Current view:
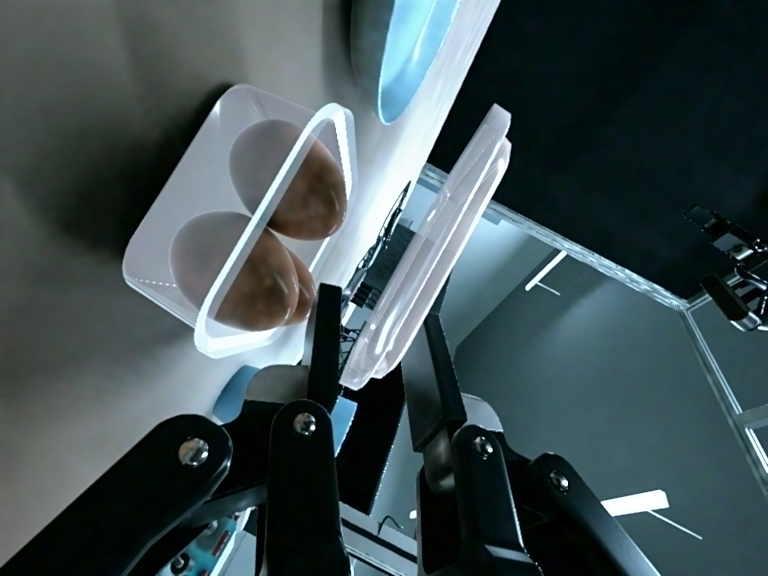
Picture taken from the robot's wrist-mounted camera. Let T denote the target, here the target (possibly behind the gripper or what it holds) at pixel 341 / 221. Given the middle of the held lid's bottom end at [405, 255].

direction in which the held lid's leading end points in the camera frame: [-0.87, -0.48, -0.02]
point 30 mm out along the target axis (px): [405, 255]
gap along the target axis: 30.1 mm
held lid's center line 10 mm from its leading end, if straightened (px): [426, 266]
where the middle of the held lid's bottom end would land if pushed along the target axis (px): [342, 222]

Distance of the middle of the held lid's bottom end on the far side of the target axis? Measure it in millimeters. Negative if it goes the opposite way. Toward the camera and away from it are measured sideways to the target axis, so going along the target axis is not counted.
2.0

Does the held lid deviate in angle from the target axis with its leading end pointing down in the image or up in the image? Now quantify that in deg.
up, 1°

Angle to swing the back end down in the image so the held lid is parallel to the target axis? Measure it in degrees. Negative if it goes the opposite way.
-1
